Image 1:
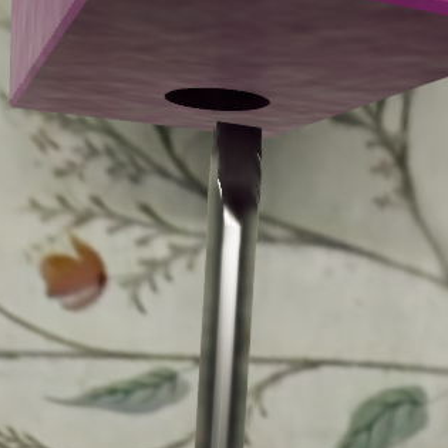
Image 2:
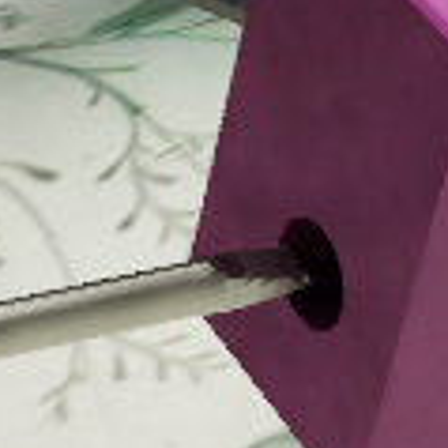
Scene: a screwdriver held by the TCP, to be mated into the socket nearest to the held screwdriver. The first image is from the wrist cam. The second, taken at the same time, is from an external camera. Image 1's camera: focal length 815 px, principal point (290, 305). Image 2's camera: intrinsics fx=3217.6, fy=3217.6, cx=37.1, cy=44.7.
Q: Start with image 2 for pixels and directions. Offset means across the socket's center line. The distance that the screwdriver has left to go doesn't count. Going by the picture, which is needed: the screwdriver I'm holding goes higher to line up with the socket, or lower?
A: lower
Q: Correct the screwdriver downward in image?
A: Yes
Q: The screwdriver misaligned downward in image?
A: No
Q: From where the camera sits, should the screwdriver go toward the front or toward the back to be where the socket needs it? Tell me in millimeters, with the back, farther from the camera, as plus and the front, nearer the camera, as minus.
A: +2.9 mm
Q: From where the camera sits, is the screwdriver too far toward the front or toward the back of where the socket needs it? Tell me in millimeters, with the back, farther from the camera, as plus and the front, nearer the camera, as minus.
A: -2.9 mm
